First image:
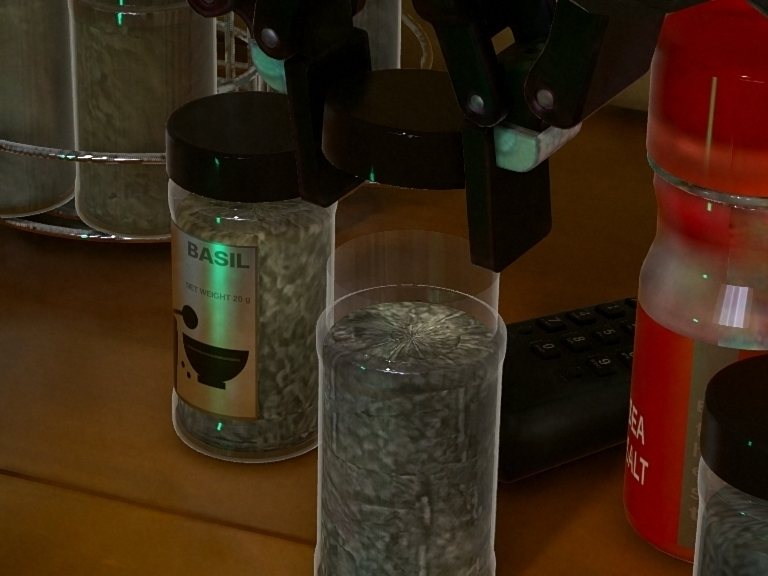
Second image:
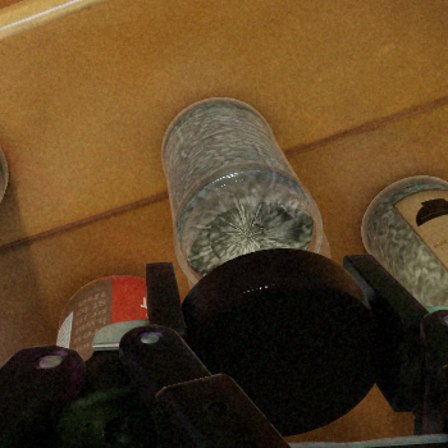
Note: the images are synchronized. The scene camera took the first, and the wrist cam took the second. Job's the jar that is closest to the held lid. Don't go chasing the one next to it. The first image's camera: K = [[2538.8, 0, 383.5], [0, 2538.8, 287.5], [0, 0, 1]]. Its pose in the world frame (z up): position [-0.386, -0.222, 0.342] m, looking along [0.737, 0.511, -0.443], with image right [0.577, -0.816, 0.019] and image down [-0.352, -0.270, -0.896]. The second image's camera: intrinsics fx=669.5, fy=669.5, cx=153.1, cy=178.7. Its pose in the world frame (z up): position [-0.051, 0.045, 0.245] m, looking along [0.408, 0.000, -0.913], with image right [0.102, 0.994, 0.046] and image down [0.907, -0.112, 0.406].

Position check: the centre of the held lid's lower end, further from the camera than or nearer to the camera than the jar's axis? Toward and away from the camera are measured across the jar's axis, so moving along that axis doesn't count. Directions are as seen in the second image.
Nearer
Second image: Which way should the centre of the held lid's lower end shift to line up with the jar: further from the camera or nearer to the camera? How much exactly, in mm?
2.6 mm further
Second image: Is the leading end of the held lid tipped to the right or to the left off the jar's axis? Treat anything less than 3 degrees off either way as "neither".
neither
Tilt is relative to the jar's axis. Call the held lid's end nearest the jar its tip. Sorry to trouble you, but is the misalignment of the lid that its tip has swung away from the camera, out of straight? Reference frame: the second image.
No
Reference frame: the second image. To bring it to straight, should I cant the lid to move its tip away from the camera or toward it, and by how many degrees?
Tip away from the camera, 4°
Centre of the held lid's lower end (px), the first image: [421, 154]
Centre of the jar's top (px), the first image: [411, 323]
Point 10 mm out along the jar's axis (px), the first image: [412, 284]
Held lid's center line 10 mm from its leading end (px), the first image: [425, 111]
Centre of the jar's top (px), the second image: [249, 240]
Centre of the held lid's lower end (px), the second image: [270, 327]
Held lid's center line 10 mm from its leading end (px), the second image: [279, 358]
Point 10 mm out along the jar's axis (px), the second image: [255, 258]
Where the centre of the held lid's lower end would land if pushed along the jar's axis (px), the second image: [239, 236]
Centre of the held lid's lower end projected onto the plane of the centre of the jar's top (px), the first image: [416, 329]
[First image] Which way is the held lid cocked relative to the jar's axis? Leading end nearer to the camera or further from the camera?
Nearer
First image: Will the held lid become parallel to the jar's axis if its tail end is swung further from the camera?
No
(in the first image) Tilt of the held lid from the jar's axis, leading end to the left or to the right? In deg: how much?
3 degrees left
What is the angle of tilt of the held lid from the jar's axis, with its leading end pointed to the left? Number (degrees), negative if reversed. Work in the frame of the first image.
3
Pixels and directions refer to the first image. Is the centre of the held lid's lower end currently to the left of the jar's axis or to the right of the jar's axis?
Right
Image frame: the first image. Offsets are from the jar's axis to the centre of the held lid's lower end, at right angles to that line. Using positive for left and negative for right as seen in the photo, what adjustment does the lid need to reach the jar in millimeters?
+1.2 mm
